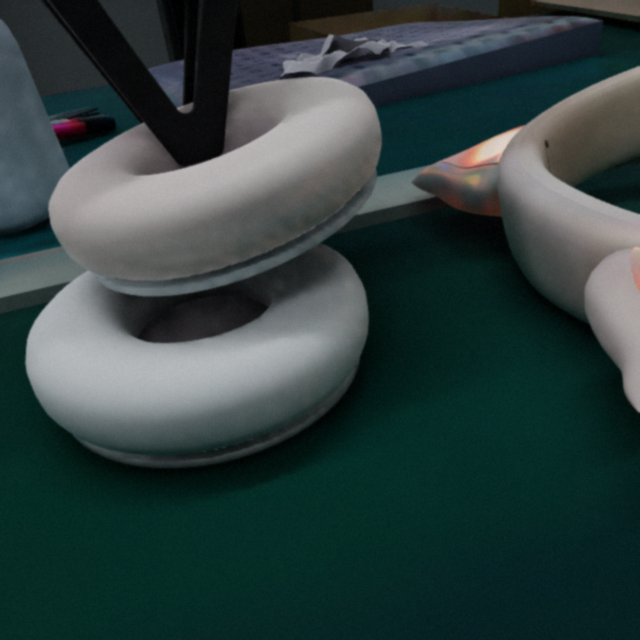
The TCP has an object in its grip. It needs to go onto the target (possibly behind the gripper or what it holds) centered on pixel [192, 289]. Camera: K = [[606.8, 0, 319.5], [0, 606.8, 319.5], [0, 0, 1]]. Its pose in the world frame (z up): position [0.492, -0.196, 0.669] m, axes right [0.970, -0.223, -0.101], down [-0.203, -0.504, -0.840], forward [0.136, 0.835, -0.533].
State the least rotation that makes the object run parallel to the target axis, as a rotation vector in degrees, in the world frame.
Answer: [0, 10, 0]
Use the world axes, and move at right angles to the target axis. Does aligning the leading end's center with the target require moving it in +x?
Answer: no
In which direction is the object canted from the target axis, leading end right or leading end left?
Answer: right
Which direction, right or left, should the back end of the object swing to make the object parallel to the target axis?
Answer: right
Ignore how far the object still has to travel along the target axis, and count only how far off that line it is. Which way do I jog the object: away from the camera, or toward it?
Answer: toward
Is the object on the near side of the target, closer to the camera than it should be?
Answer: No
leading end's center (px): [234, 212]
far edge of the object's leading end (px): [220, 169]
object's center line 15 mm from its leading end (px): [216, 166]
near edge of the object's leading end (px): [255, 277]
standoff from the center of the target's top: 11 mm
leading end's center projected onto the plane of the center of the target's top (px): [240, 245]
